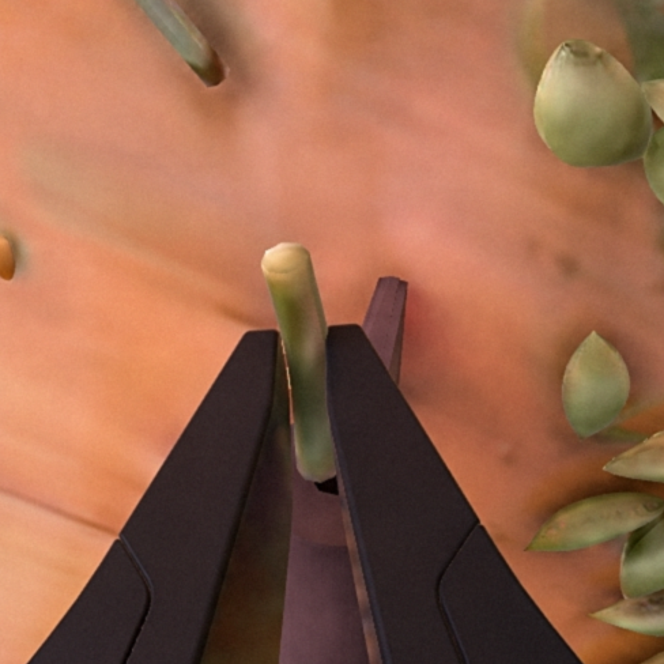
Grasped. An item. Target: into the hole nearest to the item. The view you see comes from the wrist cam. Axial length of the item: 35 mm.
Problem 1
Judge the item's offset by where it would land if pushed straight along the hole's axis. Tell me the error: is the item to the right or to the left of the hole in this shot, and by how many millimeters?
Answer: To the left, 2 millimeters

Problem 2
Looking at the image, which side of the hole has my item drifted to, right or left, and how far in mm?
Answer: Left, 2 mm

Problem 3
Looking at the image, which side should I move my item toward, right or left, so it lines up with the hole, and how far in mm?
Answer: Right, 2 mm

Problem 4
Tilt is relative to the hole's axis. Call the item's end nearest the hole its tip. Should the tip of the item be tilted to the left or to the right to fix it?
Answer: The tip should be tilted to the left.

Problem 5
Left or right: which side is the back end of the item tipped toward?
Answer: Left

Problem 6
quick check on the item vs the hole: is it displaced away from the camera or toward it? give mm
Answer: toward the camera, 4 mm

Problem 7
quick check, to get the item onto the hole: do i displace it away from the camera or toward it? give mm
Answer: away from the camera, 4 mm

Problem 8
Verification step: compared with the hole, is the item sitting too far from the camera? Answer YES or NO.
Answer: NO
